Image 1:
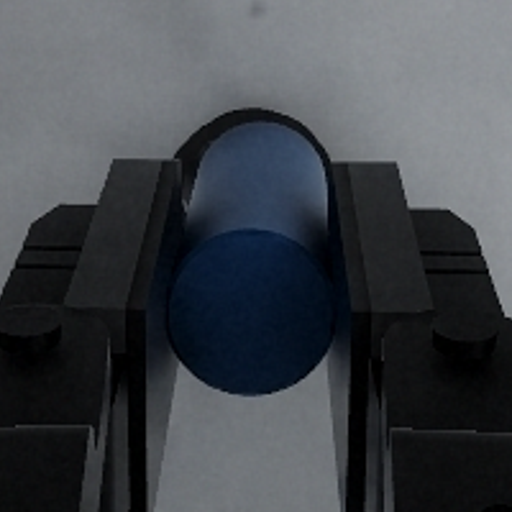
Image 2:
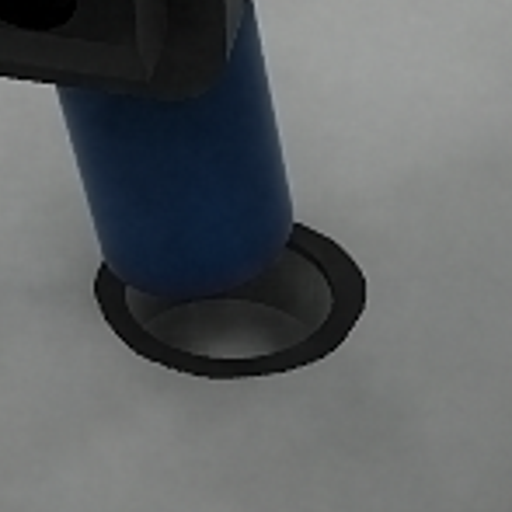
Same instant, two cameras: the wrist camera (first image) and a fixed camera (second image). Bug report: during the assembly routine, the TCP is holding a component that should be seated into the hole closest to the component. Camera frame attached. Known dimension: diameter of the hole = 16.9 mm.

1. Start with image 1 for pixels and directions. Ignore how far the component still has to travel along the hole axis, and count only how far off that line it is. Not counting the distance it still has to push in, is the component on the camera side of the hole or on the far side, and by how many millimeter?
On the camera side, 2.5 mm.

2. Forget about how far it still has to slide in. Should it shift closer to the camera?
No

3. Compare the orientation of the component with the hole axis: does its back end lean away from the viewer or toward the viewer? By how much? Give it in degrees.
Toward, 11°

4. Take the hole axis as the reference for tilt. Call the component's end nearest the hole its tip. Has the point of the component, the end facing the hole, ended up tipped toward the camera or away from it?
Away from it

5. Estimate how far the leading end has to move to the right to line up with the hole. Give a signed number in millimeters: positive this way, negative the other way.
-1.7
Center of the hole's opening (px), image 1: [249, 190]
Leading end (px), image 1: [261, 184]
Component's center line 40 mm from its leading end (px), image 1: [253, 282]
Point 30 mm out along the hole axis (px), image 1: [289, 295]
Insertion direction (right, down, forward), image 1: [-0.18, -0.29, 0.94]
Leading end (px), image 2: [197, 229]
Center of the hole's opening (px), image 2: [229, 290]
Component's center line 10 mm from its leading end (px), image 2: [176, 141]
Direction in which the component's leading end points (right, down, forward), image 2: [0.16, 0.70, 0.70]
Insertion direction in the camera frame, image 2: [-0.02, 0.80, 0.60]
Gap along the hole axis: 5.2 mm
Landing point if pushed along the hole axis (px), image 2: [196, 279]
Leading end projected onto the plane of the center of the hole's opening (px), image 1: [255, 168]

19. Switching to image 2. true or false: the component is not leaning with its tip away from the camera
false
